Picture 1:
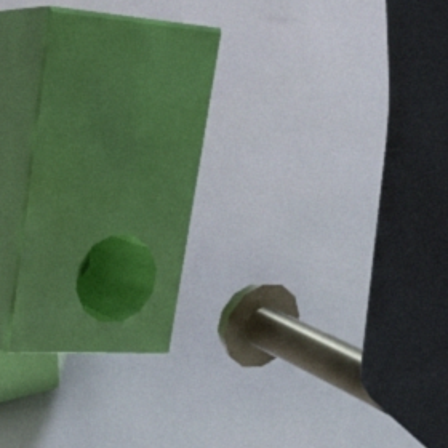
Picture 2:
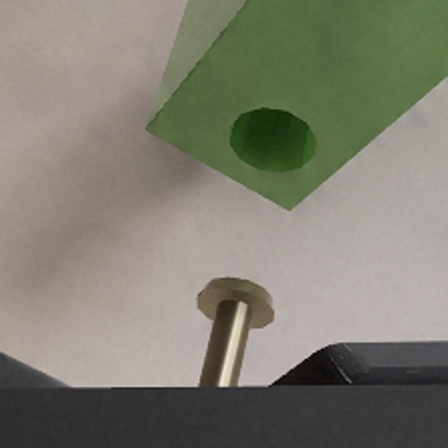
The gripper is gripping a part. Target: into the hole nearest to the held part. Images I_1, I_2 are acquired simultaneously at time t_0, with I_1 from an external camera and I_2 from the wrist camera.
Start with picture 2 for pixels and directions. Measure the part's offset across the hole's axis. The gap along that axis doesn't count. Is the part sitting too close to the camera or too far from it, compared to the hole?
Too close

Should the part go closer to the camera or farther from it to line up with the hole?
Farther

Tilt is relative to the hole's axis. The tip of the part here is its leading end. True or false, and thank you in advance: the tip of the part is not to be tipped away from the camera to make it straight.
False

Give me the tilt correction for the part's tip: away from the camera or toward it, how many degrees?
Away from the camera, 5°

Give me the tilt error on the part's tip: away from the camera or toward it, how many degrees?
Toward the camera, 5°
